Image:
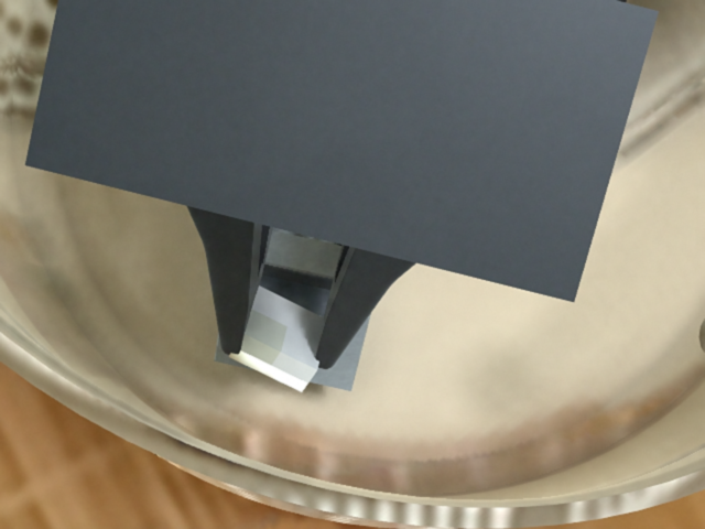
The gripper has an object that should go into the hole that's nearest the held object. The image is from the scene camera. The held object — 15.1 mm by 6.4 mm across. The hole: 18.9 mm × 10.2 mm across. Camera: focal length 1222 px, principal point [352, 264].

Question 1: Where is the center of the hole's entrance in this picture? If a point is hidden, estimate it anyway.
[297, 291]
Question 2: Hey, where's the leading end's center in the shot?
[286, 313]
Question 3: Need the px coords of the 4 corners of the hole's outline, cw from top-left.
[255, 262], [346, 282], [337, 319], [248, 300]
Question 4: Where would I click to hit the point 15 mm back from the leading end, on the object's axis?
[273, 363]
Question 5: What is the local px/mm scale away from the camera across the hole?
3.8
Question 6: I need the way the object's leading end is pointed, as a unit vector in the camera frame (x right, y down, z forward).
[0.11, -0.56, 0.82]
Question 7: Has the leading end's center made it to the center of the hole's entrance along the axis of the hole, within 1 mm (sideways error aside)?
no
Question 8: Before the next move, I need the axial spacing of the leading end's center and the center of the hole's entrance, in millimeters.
17.5 mm
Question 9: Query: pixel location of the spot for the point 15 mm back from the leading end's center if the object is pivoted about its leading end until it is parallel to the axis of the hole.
[272, 365]
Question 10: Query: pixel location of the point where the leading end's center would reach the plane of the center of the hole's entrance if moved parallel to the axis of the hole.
[300, 259]
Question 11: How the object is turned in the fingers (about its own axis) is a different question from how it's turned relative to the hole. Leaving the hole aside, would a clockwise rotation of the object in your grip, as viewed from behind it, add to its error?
Yes
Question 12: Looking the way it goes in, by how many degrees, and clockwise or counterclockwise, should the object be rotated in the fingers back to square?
It should be rotated 16° counterclockwise back to square.
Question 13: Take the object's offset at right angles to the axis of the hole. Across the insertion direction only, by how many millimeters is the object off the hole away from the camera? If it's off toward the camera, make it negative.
-8.1 mm
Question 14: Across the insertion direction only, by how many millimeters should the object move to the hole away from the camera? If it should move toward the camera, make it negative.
+8.1 mm
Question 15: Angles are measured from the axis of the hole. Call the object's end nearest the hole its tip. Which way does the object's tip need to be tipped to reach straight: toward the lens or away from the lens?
Toward the lens, by 3°.
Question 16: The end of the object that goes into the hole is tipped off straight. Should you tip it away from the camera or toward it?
toward
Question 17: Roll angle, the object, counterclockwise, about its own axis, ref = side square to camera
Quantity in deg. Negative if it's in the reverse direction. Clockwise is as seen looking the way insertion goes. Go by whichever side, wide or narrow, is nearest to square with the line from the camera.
-15
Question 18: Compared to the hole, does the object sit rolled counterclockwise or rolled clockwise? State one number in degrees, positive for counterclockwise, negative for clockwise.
-18
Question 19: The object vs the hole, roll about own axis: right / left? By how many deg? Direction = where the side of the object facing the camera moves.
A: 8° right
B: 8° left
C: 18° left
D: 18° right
D
